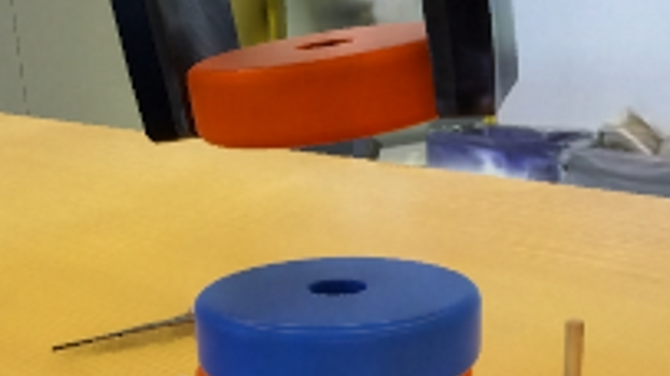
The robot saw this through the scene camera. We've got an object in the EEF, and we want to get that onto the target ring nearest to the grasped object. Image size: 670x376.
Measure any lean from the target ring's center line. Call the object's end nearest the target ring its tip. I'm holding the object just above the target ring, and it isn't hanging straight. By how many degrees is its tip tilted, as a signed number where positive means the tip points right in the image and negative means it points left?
7°
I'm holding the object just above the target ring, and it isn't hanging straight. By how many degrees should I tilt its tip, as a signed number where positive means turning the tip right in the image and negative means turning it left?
-7°
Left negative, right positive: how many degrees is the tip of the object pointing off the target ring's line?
7°
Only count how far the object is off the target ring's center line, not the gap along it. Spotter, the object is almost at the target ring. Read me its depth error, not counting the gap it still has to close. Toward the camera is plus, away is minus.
-13.4 mm
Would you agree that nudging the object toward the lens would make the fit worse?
No
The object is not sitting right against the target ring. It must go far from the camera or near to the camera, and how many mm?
Near to the camera, by 13.4 mm.
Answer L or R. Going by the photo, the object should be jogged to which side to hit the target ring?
L
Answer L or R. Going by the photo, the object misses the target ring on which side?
R
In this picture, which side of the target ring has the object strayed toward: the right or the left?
It has strayed toward the right.
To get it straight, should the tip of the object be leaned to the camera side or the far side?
Lean it 3° to the camera side.
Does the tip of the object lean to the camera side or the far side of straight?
It leans to the far side, by 3°.
